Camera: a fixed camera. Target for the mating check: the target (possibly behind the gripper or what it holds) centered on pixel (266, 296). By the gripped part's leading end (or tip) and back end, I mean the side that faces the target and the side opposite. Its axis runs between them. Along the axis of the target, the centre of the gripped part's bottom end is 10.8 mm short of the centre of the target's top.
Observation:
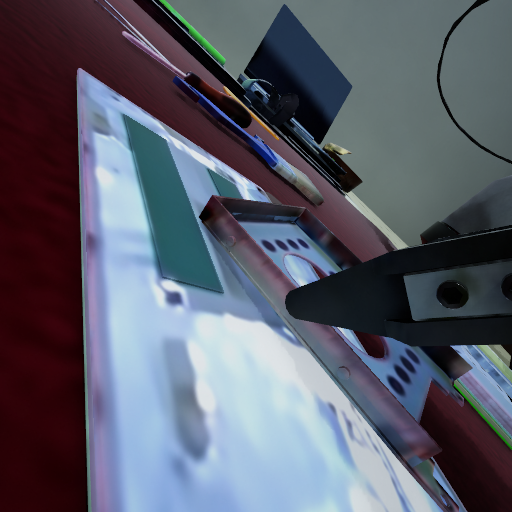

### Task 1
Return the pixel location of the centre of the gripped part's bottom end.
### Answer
(341, 312)

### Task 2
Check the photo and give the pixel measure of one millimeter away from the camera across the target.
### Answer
1.2

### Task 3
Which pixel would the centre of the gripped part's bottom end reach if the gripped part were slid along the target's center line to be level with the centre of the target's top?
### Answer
(320, 328)

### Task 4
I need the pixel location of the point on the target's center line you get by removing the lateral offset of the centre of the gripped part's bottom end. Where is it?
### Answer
(288, 277)

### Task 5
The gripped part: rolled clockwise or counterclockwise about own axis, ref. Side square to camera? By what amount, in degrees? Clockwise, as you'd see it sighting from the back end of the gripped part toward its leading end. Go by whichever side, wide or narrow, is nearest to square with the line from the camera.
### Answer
clockwise, 5°

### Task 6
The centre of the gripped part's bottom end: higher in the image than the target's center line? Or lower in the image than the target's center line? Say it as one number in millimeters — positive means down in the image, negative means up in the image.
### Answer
+21

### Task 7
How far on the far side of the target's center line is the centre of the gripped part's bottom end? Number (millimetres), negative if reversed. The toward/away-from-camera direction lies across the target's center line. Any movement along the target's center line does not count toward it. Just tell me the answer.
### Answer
+21

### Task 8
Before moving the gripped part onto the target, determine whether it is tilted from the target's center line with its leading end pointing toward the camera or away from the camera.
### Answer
away

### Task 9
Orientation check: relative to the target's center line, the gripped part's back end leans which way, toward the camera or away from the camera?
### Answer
toward

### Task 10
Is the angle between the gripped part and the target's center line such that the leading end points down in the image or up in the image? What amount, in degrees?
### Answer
down, 6°

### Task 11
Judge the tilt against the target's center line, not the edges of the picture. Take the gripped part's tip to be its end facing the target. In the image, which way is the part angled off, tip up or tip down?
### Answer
Tip down

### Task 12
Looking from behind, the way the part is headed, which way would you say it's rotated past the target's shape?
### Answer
Counterclockwise.

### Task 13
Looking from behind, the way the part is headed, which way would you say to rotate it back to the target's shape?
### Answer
Clockwise.

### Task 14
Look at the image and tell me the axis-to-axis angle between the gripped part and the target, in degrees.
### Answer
9°
